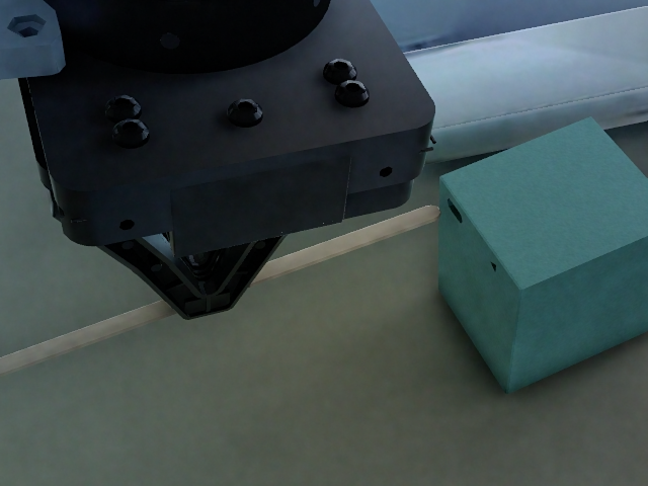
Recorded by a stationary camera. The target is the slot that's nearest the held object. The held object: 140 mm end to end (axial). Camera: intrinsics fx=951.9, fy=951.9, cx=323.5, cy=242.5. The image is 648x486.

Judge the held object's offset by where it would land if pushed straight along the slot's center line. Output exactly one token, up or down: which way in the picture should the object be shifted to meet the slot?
down
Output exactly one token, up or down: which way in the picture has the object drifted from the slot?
up
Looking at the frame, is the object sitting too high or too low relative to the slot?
Too high
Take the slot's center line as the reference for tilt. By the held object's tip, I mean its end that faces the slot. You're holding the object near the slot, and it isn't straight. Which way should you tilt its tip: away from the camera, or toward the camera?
away
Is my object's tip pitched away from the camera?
No.
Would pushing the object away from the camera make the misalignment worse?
Yes
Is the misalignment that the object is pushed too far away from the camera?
Yes
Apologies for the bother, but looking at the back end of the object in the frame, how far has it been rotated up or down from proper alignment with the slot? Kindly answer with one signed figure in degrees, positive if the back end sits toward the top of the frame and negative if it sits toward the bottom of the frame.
+2°
